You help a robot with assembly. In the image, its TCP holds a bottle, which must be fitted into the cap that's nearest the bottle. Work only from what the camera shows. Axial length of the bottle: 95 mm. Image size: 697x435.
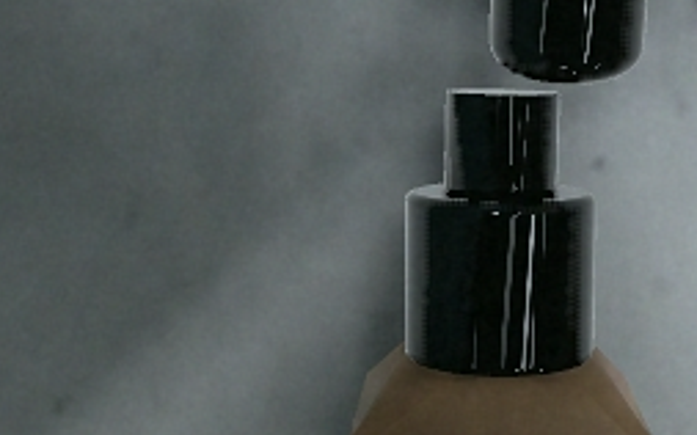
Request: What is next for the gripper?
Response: Swing the bottle's rear end 15 degrees away from the viewer, pivoting on its leading end. Shift the bottle 6.0 mm to the right and 1.4 mm toward the viewer. Then push it straight in.
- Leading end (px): [502, 91]
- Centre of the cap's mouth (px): [564, 66]
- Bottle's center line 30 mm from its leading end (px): [499, 385]
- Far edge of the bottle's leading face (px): [504, 88]
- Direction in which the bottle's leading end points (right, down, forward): [0.01, -1.00, -0.10]
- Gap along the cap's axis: 3.2 mm
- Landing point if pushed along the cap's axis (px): [503, 60]
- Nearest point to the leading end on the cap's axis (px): [563, 97]
